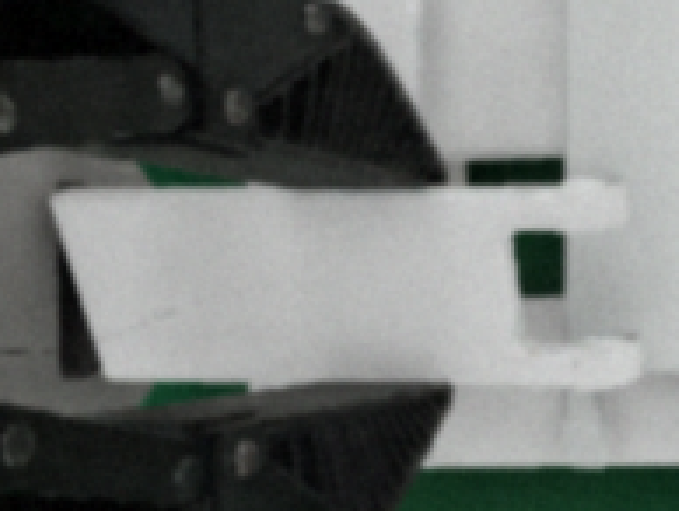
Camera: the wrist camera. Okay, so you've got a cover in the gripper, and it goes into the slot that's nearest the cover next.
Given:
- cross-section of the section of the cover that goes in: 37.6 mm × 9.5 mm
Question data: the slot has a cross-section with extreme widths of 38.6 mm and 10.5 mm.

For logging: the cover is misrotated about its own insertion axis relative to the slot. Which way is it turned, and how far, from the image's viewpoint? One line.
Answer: counterclockwise 21 degrees
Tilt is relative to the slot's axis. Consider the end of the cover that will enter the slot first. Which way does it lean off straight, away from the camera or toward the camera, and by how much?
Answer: Away from the camera, 2°
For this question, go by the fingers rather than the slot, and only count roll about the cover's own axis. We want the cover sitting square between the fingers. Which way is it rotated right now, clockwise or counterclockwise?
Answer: Right now it's rotated counterclockwise, by 19°.
